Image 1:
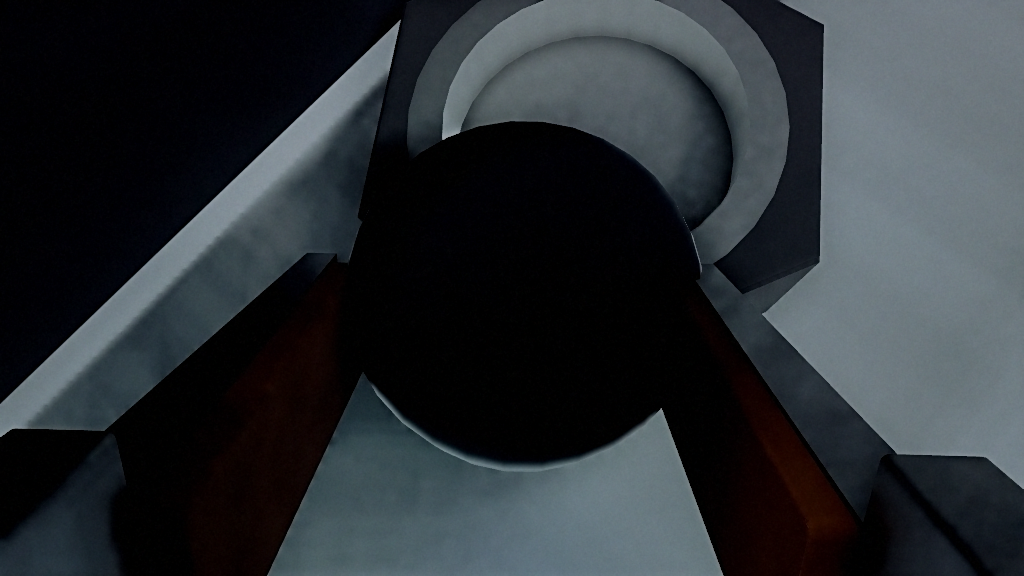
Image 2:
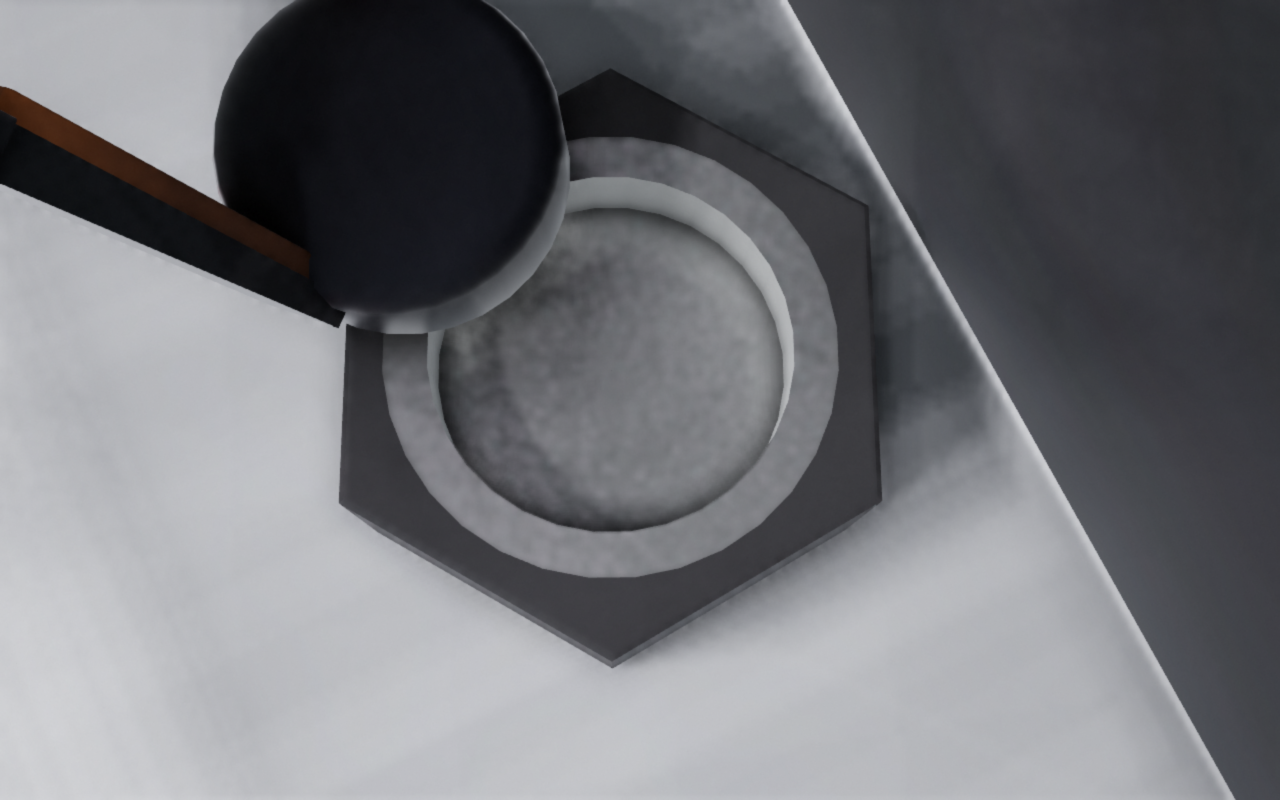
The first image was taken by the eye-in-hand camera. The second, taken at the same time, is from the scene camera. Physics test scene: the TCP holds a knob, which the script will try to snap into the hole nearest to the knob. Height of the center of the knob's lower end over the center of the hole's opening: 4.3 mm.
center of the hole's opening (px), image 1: [592, 118]
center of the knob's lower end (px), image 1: [522, 315]
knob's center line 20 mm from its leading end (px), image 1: [525, 271]
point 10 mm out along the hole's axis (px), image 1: [593, 83]
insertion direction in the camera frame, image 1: [0.10, 0.28, 0.95]
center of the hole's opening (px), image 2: [611, 349]
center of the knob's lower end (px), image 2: [409, 177]
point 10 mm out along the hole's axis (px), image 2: [610, 329]
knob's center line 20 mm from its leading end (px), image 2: [380, 130]
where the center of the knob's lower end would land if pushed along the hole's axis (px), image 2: [414, 189]
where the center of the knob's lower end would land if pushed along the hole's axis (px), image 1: [524, 322]

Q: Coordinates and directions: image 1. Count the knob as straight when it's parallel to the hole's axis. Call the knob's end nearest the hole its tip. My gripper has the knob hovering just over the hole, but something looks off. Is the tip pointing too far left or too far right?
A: Too far left.

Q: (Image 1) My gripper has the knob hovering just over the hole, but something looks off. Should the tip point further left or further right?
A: Further right.

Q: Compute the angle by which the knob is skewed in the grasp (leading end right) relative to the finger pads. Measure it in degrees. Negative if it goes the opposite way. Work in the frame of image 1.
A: 0

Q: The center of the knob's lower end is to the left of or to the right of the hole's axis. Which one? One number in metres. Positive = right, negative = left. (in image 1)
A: -0.0131

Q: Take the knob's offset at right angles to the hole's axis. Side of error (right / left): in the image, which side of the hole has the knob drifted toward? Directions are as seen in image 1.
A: Left

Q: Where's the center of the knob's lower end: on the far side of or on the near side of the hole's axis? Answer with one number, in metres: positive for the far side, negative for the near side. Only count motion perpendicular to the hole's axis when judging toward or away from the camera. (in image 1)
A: -0.0333

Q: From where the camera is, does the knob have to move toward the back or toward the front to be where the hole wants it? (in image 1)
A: back

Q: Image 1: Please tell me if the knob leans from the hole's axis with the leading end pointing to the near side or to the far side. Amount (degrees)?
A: 0°

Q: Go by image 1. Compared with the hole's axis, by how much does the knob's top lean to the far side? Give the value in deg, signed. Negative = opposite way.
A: 0

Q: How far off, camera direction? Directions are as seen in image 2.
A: 28.9 mm too far from the camera.

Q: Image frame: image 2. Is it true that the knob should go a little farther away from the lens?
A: No
